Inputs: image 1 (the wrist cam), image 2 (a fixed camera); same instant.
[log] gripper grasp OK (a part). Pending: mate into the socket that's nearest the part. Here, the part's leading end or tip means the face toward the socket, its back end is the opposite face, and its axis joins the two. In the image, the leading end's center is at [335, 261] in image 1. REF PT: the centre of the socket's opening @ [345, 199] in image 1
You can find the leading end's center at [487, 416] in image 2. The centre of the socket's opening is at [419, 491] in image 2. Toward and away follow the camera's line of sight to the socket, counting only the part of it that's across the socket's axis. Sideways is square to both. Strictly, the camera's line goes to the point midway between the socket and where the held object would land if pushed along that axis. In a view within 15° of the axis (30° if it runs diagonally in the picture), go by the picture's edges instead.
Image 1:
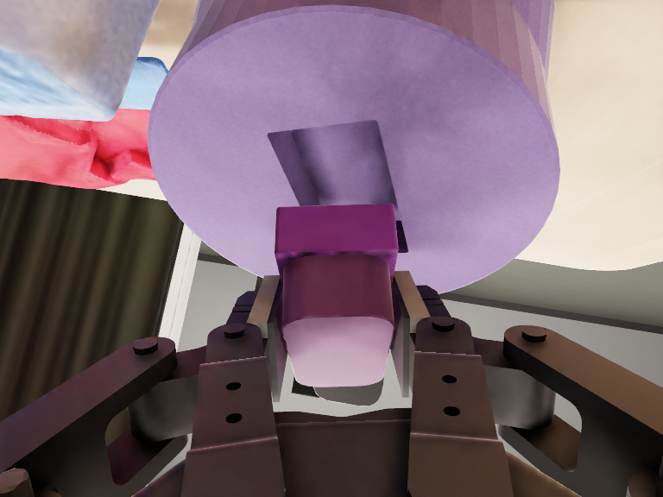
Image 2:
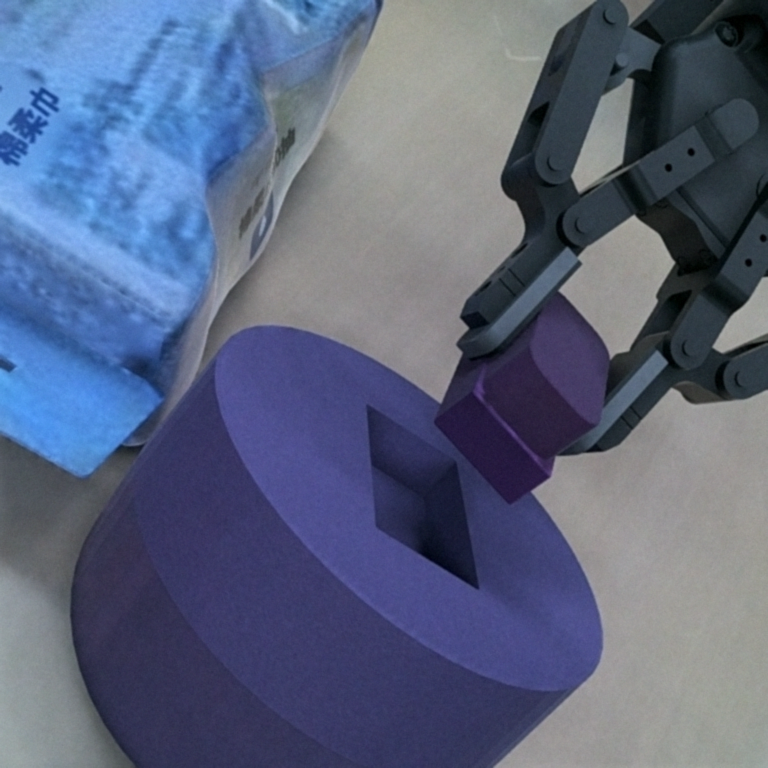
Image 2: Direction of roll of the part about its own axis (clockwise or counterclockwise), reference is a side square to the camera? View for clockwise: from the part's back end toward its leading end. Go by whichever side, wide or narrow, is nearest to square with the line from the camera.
Counterclockwise
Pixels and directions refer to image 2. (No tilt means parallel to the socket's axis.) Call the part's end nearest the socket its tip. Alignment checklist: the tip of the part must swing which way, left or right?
right
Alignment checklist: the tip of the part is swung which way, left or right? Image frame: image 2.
left
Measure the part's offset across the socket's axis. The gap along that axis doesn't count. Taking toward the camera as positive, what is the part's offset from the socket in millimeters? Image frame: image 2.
-4 mm
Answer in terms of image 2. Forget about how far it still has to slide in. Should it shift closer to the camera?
Yes
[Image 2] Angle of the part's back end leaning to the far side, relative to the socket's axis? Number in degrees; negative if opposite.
-4
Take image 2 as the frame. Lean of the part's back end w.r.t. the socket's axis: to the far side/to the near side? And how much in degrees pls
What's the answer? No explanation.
4° to the near side
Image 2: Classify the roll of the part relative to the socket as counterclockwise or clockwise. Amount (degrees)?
14° clockwise
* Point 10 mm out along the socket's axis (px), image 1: [341, 220]
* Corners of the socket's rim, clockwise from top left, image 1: [265, 132], [377, 119], [408, 252], [322, 256]
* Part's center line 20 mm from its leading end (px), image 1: [337, 319]
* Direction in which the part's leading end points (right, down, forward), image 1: [-0.02, -0.86, 0.51]
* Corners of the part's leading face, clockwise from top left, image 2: [468, 336], [535, 410], [509, 507], [431, 422]
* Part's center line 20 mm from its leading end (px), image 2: [540, 376]
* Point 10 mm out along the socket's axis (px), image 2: [440, 467]
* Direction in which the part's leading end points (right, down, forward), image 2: [-0.71, 0.57, 0.42]
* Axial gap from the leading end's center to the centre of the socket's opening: 30 mm
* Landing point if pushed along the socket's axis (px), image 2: [422, 487]
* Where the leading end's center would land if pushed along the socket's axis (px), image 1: [347, 192]
